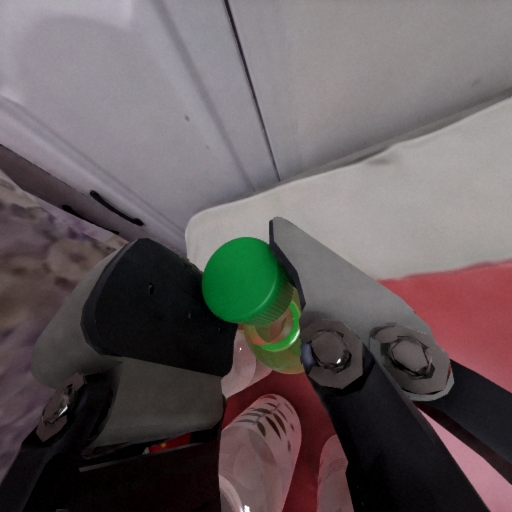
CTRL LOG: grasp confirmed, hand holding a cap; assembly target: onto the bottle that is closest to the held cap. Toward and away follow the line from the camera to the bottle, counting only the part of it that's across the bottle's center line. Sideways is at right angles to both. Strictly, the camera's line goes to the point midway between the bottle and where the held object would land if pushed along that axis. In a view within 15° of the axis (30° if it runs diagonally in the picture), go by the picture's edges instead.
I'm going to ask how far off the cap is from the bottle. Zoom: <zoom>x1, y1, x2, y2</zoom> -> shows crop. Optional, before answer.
<zoom>190, 220, 340, 370</zoom>
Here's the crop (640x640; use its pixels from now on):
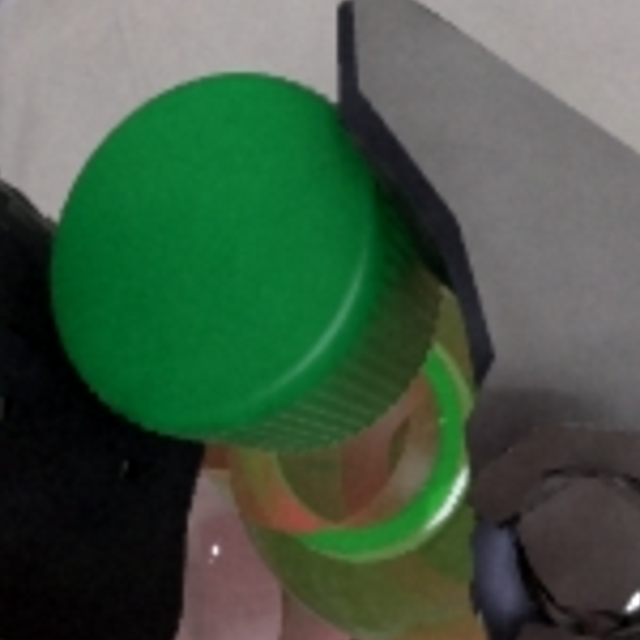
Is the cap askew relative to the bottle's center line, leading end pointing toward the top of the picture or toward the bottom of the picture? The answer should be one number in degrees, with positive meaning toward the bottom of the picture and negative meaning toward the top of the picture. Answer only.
-2
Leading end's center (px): [291, 290]
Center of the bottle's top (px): [342, 423]
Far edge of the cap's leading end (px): [179, 231]
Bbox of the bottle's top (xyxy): [234, 307, 461, 555]
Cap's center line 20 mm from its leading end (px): [201, 234]
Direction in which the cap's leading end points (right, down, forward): [0.38, 0.37, 0.85]
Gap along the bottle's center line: 30.4 mm
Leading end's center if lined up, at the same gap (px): [260, 391]
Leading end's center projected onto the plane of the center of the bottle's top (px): [363, 345]
